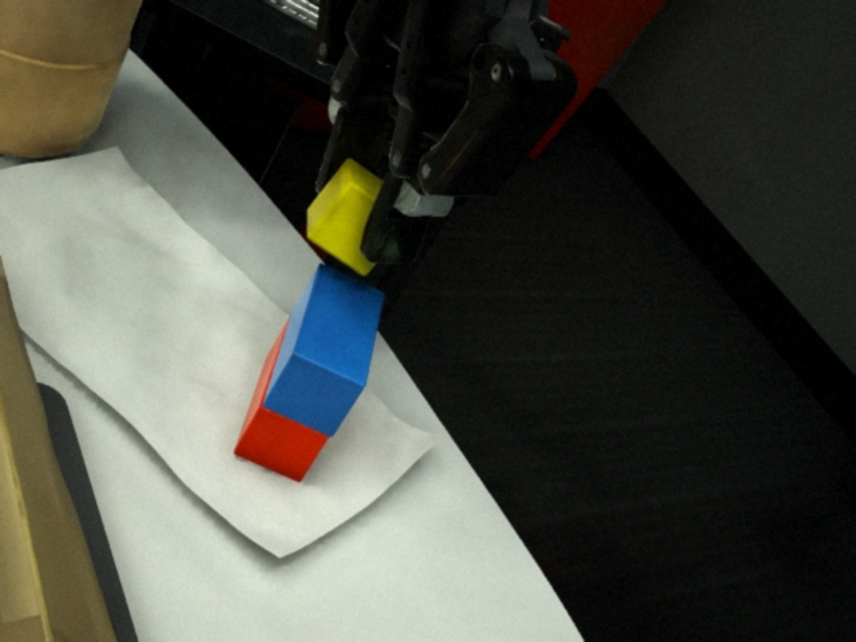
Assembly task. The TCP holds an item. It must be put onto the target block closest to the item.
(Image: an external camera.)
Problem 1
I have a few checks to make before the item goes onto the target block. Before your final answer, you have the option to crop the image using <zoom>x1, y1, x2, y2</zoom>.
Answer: <zoom>160, 120, 550, 510</zoom>
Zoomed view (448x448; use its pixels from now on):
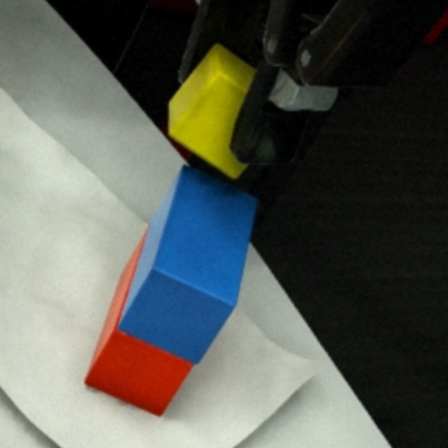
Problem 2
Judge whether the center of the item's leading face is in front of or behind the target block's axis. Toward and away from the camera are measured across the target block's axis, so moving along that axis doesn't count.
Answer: behind
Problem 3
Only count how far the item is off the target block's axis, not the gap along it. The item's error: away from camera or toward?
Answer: Away from the camera.
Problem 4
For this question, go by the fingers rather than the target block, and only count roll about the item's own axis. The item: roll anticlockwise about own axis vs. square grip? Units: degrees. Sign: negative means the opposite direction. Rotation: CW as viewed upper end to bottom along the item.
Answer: -26
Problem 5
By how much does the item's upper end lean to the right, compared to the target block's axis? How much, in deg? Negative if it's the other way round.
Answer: 9
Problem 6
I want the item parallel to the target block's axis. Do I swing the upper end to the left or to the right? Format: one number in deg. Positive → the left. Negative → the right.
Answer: 9
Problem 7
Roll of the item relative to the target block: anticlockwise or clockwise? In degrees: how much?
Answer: 4° anticlockwise
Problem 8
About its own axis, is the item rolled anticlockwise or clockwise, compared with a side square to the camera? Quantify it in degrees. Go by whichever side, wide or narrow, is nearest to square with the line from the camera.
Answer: 15° anticlockwise
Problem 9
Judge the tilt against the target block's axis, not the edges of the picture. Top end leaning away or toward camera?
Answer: away
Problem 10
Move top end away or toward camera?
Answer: toward
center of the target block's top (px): x=209, y=230
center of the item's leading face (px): x=200, y=142
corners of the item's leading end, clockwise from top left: x=166, y=103, x=231, y=148, x=235, y=182, x=166, y=136
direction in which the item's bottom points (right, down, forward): [-0.62, 0.72, 0.30]
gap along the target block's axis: 8 mm
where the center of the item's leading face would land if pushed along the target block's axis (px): x=190, y=159
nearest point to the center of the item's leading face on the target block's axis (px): x=219, y=213
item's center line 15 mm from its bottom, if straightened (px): x=219, y=108
